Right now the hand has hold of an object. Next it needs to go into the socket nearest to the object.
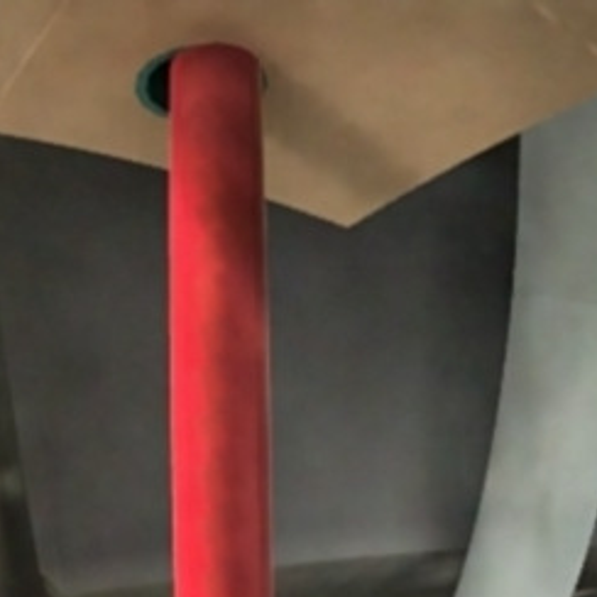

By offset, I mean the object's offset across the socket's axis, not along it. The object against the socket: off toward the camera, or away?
toward the camera
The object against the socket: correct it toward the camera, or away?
away
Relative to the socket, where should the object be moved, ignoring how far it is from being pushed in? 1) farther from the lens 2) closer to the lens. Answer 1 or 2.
1
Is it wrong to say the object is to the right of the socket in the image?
No
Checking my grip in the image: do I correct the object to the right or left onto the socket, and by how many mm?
Left, 1.8 mm
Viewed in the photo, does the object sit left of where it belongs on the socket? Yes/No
No
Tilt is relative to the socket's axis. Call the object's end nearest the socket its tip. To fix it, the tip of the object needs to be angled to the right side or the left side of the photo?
It needs to be angled to the left side.
